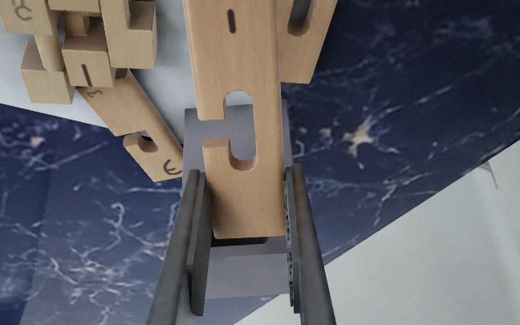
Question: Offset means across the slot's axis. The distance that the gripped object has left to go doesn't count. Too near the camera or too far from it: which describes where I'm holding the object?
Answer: Too near the camera.
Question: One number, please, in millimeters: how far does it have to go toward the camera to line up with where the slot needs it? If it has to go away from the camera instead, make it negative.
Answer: -17 mm
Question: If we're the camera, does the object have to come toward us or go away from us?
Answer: away from us
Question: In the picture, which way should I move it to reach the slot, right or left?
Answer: left
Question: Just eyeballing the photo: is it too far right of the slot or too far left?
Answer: It's too far right.
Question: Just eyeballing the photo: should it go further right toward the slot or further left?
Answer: It should go further left.
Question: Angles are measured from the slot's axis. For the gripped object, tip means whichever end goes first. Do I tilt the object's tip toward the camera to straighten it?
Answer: No.
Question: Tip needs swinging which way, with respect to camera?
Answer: Away from the camera.
